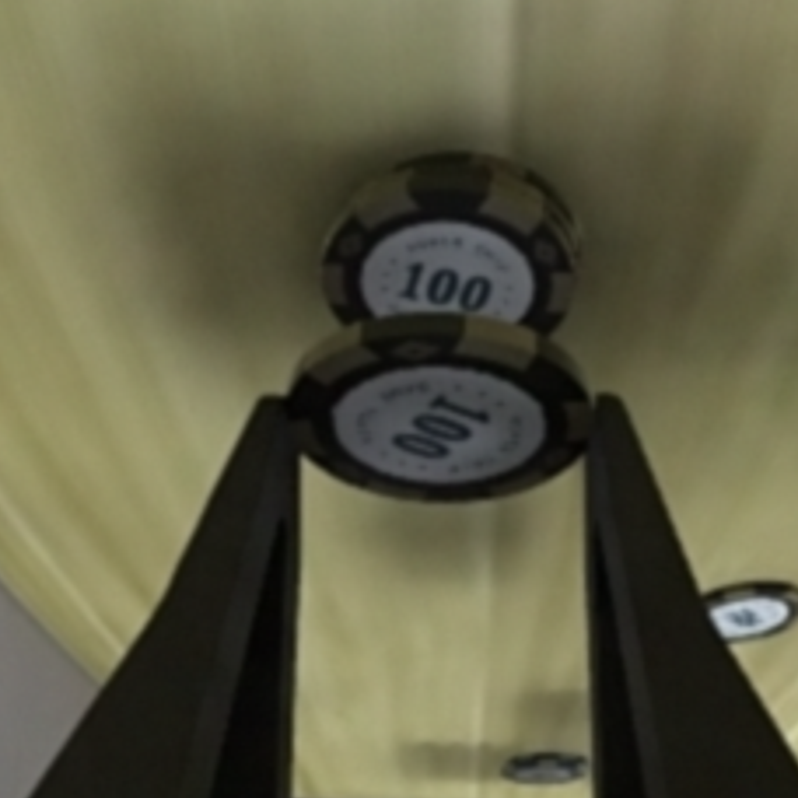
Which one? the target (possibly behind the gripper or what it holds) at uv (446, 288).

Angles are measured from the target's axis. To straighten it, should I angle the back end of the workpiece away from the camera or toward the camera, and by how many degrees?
Toward the camera, 3.3 degrees

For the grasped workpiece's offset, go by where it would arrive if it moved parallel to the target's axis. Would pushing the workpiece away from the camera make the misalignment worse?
No

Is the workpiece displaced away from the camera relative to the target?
No
